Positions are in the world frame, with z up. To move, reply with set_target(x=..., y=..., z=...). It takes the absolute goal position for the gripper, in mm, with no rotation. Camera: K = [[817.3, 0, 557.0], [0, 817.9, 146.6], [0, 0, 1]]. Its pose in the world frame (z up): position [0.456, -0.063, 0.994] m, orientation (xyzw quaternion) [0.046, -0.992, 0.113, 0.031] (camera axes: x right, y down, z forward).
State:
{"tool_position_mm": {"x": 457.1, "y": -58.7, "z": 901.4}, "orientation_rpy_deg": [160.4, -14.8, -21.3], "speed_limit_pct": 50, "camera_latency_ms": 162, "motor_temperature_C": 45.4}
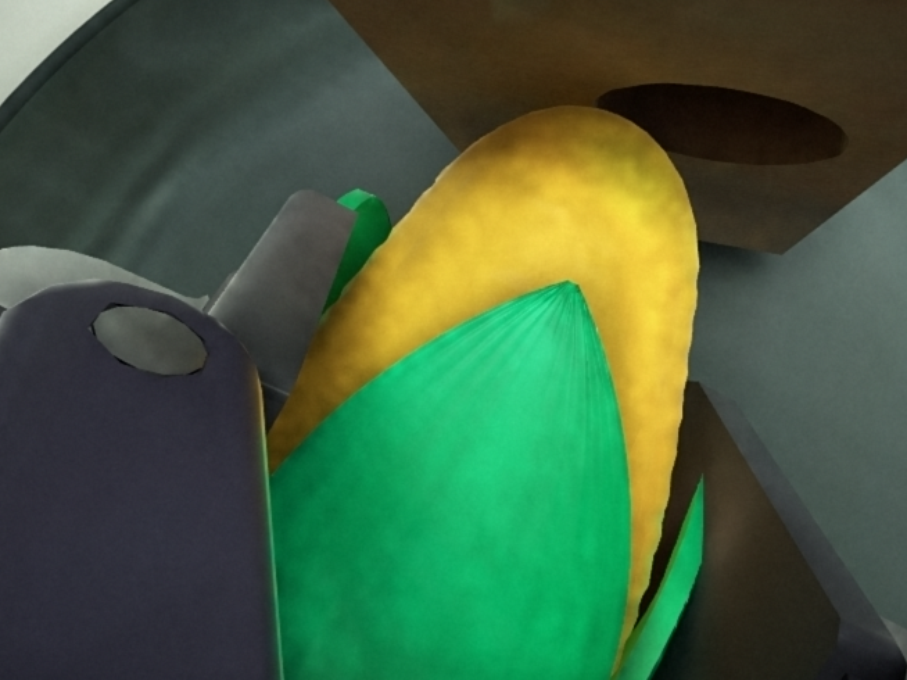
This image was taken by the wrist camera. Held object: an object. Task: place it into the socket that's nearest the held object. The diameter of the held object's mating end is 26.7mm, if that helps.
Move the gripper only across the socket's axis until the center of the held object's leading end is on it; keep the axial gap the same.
set_target(x=446.1, y=-57.5, z=900.9)
